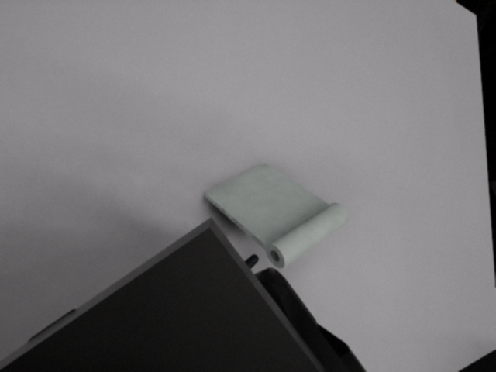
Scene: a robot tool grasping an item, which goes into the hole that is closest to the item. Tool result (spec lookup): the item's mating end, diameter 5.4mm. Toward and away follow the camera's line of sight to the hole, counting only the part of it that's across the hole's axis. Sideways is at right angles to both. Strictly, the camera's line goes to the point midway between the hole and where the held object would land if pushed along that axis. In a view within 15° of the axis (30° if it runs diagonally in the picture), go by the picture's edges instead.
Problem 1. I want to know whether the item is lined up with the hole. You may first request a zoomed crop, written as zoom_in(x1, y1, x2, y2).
zoom_in(220, 200, 320, 300)
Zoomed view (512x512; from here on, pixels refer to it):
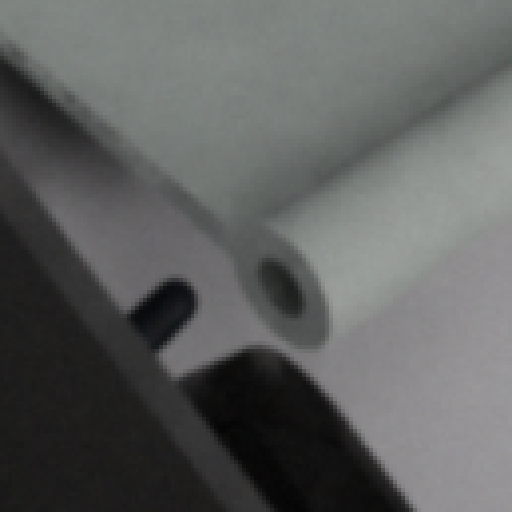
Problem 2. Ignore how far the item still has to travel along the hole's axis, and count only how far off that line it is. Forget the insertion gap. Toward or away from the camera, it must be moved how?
Away from the camera
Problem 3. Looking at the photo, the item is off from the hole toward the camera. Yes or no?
Yes
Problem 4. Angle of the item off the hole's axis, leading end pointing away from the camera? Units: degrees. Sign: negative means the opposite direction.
-18
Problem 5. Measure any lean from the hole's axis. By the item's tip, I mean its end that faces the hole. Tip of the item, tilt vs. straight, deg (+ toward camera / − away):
18°
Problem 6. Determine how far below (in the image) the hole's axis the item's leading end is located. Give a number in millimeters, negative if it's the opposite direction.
-4.5
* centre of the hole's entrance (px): (280, 287)
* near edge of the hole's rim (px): (294, 279)
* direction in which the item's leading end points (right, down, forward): [0.72, -0.64, 0.27]
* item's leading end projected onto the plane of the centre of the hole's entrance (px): (274, 232)
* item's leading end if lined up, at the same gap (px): (198, 342)
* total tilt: 21°
